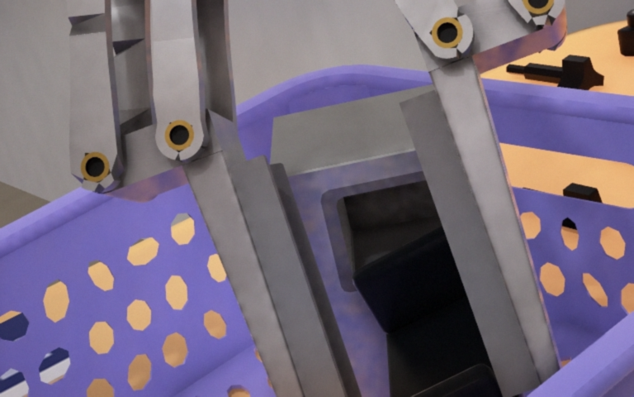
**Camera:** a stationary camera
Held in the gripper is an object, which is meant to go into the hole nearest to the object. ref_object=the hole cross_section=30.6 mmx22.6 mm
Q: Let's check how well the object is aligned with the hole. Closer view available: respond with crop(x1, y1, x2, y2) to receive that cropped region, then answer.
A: crop(210, 7, 600, 397)
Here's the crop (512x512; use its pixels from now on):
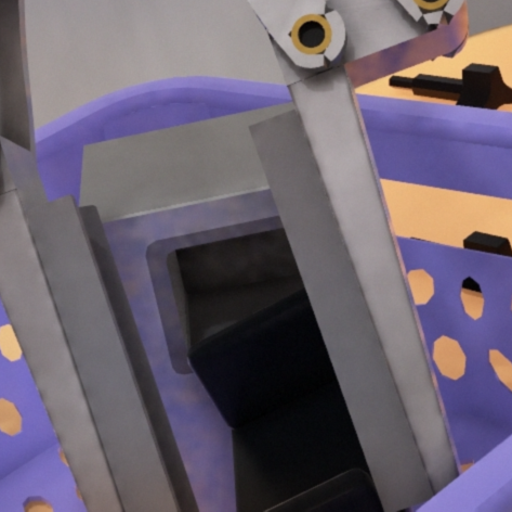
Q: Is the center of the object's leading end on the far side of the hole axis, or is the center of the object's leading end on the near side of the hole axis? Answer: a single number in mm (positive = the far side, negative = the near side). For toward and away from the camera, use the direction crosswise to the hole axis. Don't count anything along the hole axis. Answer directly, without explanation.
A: +13.2
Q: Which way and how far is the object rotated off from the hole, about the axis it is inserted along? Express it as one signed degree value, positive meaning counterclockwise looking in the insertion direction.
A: +17.5°
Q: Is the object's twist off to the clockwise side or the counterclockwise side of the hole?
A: counterclockwise
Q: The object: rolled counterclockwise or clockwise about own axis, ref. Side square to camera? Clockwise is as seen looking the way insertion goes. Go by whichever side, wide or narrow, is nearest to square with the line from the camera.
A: counterclockwise
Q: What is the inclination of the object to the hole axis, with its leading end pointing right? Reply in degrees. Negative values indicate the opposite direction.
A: +0.9
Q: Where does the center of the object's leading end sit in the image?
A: (283,355)
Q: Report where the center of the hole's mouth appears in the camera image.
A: (258,290)
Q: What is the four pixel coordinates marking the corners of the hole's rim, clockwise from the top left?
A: (163,251), (330,217), (352,329), (189,361)
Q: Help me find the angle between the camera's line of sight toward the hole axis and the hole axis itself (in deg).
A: 24.9
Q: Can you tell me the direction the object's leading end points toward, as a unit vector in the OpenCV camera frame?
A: [0.02, -0.39, 0.92]
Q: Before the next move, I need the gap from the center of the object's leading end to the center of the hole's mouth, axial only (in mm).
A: 1.3
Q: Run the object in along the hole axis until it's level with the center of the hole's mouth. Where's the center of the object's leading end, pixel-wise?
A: (282,352)
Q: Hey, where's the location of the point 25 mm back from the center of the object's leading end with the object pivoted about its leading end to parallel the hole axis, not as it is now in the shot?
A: (293,421)
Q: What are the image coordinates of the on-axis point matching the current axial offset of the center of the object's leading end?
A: (259,293)
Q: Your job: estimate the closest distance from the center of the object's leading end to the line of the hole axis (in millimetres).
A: 13.4
